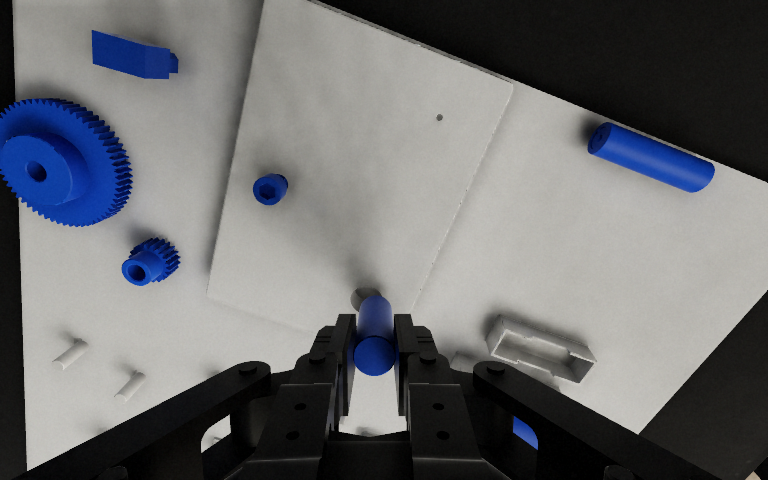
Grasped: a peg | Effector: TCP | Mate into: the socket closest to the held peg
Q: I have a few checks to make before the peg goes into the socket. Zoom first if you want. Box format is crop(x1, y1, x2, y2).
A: crop(310, 270, 490, 450)
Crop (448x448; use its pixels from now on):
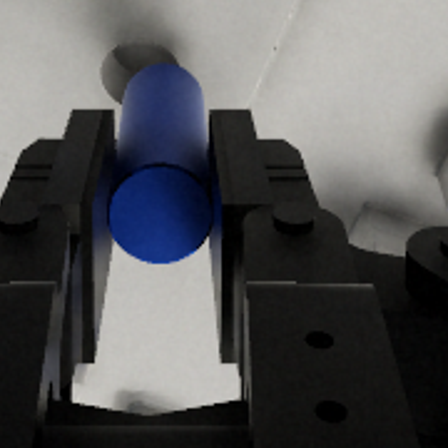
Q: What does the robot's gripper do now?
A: Tilt the peg's rear end 2 deg left and 14 deg to the far side, pivoting on its leading end. Shift the peg 5.5 mm left. Then push it straight in.
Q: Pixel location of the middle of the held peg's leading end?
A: (163, 101)
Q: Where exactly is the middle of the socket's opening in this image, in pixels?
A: (140, 75)
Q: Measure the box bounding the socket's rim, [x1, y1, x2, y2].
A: [100, 40, 180, 109]
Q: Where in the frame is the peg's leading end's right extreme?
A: (203, 108)
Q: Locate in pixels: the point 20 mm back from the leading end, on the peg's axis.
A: (162, 139)
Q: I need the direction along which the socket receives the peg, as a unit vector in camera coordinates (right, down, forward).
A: [0.07, -0.38, 0.92]
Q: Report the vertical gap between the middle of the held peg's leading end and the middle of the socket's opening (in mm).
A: 8.5
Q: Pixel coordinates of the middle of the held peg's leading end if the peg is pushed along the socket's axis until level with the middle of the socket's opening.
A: (167, 78)
